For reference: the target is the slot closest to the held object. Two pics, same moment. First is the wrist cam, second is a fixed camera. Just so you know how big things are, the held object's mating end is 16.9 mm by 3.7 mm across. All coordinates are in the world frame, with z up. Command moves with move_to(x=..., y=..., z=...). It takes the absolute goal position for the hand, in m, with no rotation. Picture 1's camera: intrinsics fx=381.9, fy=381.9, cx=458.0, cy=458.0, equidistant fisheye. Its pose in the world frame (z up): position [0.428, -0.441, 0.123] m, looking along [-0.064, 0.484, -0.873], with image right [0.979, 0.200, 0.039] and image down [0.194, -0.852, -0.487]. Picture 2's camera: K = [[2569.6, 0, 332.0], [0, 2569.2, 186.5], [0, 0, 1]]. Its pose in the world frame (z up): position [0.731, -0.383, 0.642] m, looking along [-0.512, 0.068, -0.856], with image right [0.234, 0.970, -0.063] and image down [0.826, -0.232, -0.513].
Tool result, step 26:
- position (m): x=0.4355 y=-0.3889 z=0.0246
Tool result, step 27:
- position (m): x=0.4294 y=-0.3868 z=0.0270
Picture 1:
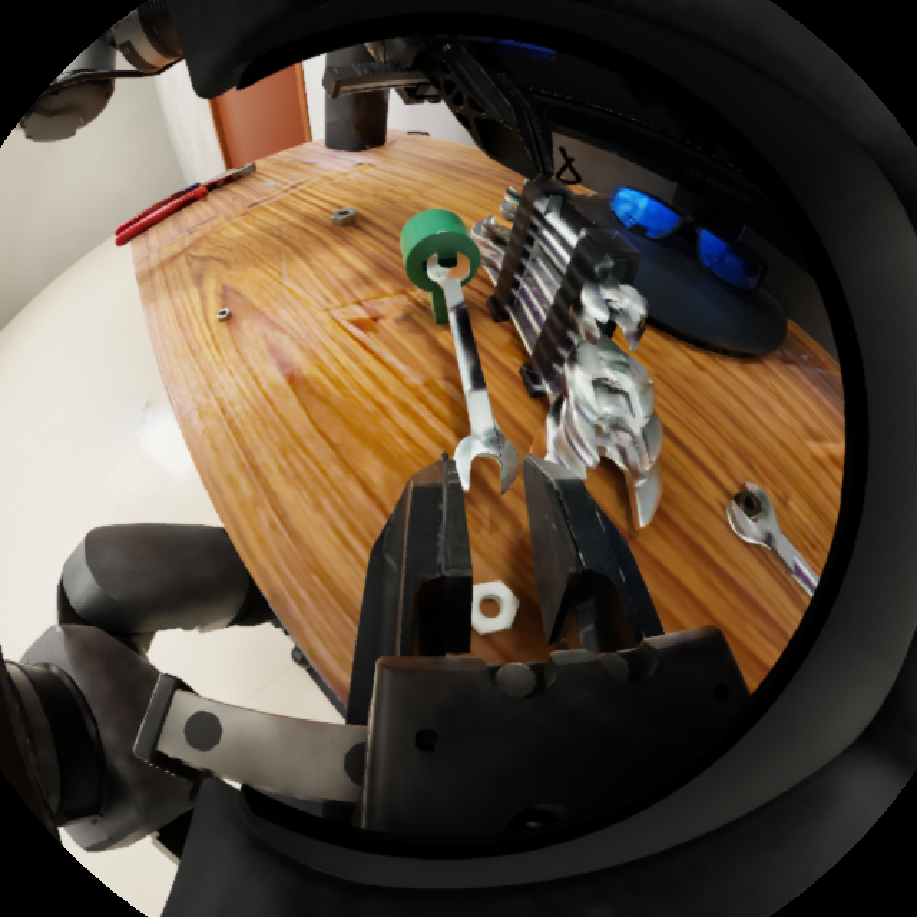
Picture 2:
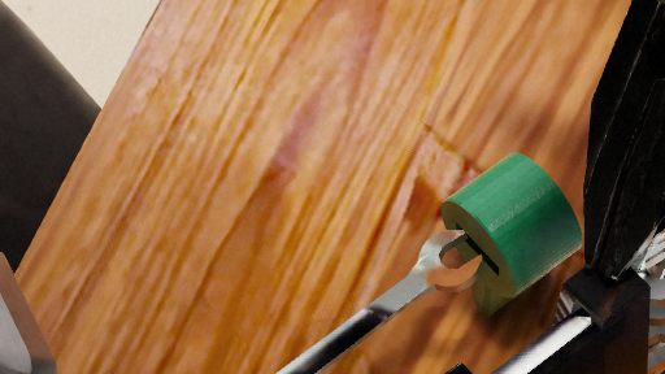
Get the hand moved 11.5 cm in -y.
move_to(x=0.4294, y=-0.5018, z=0.0270)

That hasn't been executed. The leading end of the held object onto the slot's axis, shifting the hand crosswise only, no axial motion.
move_to(x=0.4288, y=-0.3871, z=0.0217)
